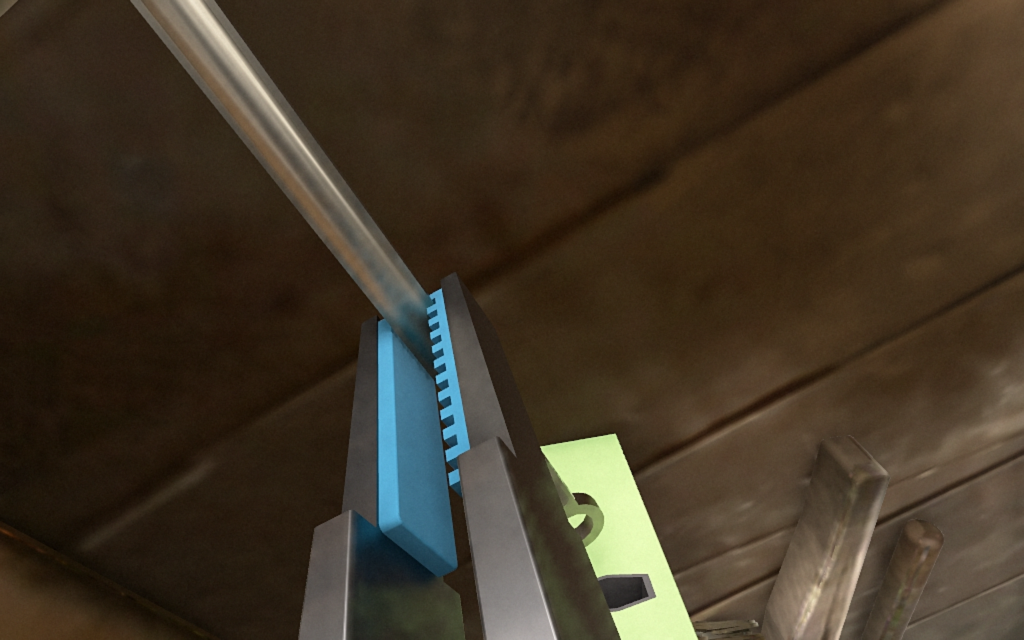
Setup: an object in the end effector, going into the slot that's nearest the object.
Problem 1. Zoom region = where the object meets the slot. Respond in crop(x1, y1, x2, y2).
crop(490, 460, 670, 640)
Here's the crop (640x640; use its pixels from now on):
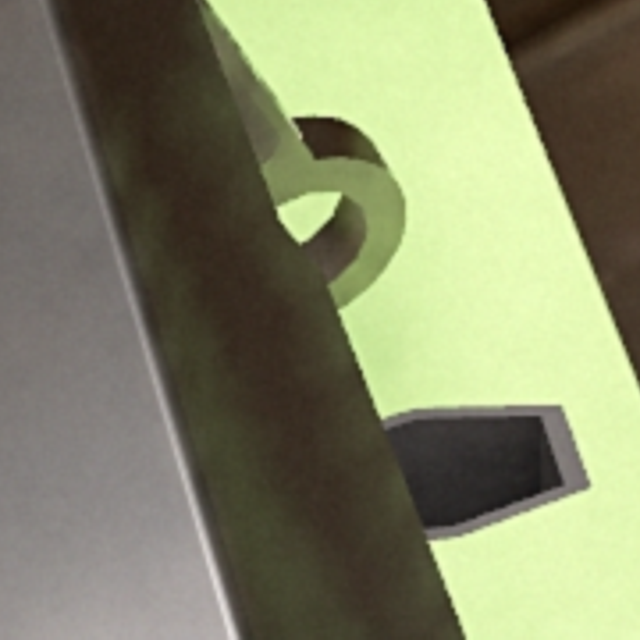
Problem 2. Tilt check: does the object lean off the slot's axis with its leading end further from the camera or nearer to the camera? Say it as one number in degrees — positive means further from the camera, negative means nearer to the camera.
6
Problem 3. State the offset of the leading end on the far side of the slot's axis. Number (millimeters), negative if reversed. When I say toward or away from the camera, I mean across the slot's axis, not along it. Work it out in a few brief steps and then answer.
Leading end at (335, 283), slot at (432, 471)
Gap along the axis ≈ 17.0 mm
Pushed straight in, it lands at (346, 419)
Its miss has a component of 53.0 px further from the camera
Scale that way ≈ 11.63 px/mm
Offset = 53.0 / 11.63 = 4.6 mm
Answer: 4.6
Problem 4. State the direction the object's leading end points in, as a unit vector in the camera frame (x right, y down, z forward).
[0.46, 0.72, 0.53]
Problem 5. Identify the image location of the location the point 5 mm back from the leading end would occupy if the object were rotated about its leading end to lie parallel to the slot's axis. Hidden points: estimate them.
(331, 240)
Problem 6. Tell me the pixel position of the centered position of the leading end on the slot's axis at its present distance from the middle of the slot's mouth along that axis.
(425, 334)
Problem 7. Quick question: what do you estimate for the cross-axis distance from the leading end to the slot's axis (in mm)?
7.9
